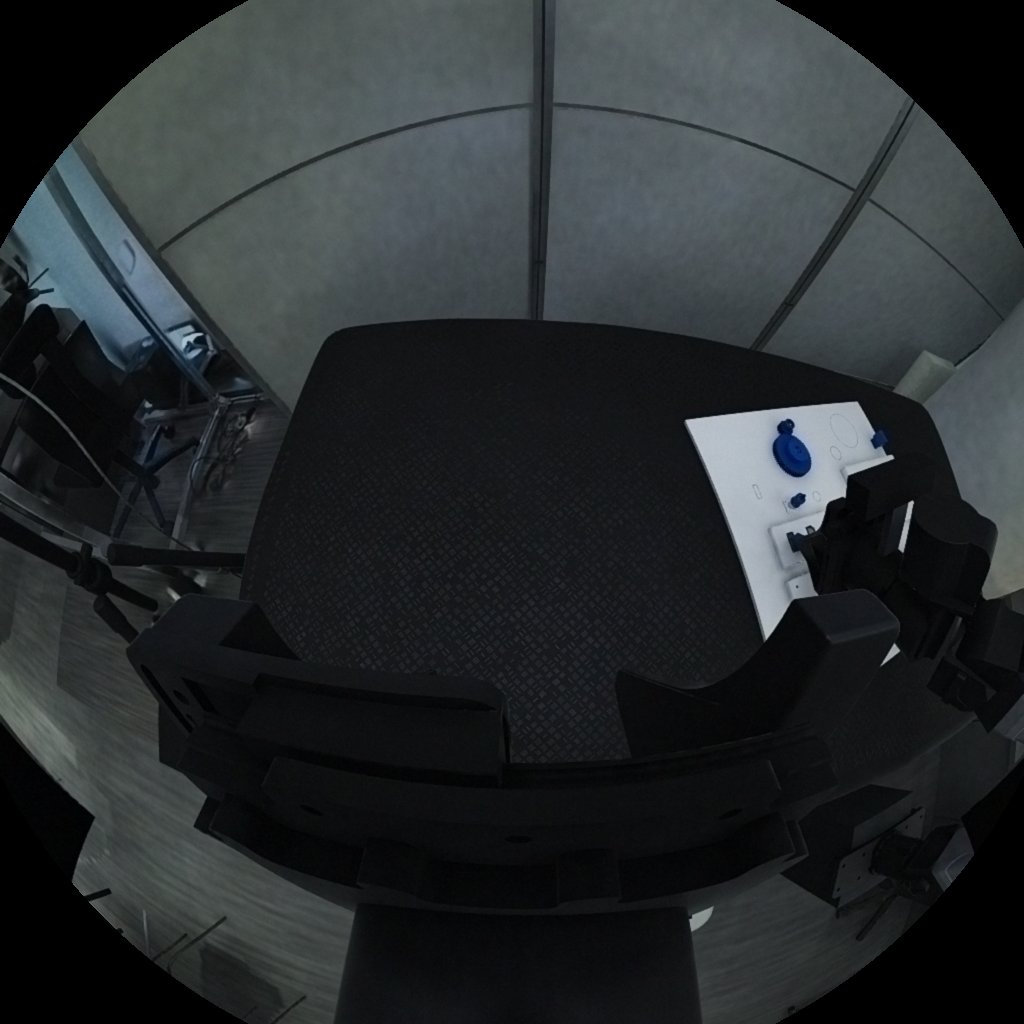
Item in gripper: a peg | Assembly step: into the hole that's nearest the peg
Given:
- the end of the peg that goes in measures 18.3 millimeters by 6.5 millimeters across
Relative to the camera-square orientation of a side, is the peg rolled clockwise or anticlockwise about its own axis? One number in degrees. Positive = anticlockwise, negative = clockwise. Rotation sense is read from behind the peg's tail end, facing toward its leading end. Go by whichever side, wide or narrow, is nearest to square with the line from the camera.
35

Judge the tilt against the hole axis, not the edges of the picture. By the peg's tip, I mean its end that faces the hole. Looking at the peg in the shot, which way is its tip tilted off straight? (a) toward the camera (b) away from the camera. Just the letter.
b

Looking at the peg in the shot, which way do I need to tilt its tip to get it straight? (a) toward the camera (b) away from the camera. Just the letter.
a

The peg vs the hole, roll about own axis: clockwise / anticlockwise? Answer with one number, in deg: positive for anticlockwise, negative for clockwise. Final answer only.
23

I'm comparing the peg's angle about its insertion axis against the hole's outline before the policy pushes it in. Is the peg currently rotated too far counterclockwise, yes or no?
Yes.

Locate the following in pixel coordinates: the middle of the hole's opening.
[792, 541]

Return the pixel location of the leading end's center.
[795, 542]

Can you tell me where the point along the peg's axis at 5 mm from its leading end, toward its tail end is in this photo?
[797, 542]

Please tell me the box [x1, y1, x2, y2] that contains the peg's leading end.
[789, 534, 800, 550]

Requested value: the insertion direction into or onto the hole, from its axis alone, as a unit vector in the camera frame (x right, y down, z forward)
[0.01, 0.38, 0.93]

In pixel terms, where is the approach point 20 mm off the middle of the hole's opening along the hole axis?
[802, 536]

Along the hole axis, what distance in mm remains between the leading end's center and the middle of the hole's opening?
3.3 mm

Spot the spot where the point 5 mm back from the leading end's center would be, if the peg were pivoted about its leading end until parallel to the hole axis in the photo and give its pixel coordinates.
[797, 541]
